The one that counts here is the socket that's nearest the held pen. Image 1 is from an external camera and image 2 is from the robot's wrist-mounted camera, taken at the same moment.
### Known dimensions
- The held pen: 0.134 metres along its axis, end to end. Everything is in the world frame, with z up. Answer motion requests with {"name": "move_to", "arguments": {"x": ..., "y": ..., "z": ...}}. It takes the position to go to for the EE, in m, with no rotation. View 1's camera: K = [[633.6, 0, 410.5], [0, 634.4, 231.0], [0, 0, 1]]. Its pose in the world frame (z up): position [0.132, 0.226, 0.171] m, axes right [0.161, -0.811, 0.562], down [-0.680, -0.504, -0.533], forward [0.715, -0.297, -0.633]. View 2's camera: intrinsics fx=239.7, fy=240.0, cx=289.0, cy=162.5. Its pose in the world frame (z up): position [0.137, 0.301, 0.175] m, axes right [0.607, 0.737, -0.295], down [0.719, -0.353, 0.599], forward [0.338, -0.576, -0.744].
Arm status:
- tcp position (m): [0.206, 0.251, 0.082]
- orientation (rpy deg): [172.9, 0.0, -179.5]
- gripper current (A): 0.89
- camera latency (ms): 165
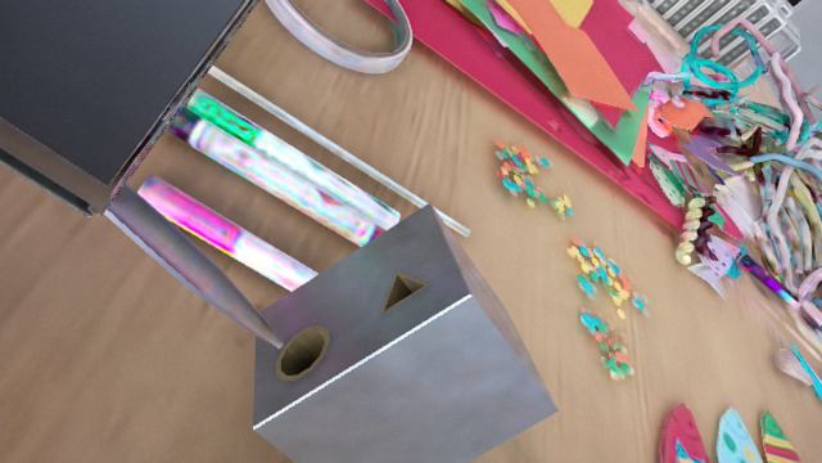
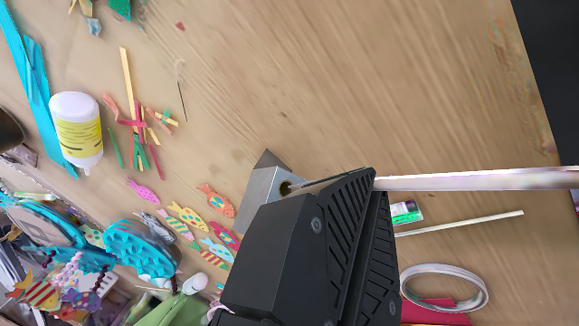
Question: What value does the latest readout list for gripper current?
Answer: 0.89 A
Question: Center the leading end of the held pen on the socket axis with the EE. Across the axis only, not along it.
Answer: {"name": "move_to", "arguments": {"x": 0.209, "y": 0.251, "z": 0.082}}
